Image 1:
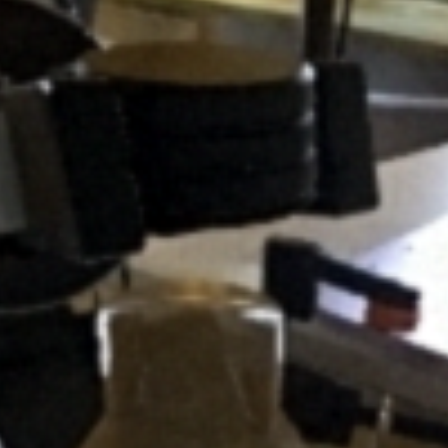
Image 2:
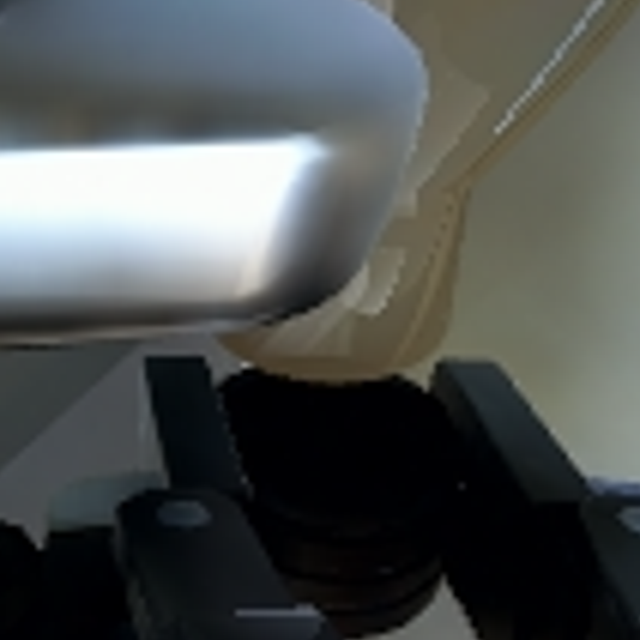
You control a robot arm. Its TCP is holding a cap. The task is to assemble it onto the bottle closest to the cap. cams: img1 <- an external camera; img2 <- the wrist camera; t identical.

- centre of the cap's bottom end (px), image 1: (207, 194)
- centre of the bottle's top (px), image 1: (194, 312)
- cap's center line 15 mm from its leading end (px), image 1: (198, 85)
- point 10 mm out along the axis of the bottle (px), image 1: (193, 248)
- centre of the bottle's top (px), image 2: (324, 305)
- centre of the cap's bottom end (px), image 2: (332, 434)
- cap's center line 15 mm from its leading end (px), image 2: (316, 532)
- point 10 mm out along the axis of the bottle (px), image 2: (318, 380)
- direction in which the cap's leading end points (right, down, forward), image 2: [0.00, -0.81, -0.59]
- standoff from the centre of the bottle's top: 18 mm
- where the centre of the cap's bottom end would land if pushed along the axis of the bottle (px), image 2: (344, 305)
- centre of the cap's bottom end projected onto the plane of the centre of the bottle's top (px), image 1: (207, 310)
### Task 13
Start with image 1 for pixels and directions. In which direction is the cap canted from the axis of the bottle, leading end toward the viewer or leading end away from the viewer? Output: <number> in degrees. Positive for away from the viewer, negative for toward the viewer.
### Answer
0
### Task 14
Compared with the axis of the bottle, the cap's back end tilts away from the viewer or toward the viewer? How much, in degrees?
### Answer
0°
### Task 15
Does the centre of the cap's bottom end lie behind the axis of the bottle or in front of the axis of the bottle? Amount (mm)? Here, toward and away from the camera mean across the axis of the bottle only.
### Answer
behind, 1 mm
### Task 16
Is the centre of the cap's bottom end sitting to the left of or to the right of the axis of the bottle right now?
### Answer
right
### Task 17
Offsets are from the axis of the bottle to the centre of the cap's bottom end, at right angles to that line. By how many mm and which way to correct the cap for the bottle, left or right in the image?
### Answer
2 mm left
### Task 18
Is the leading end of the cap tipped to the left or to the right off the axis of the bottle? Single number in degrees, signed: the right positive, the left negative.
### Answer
+4
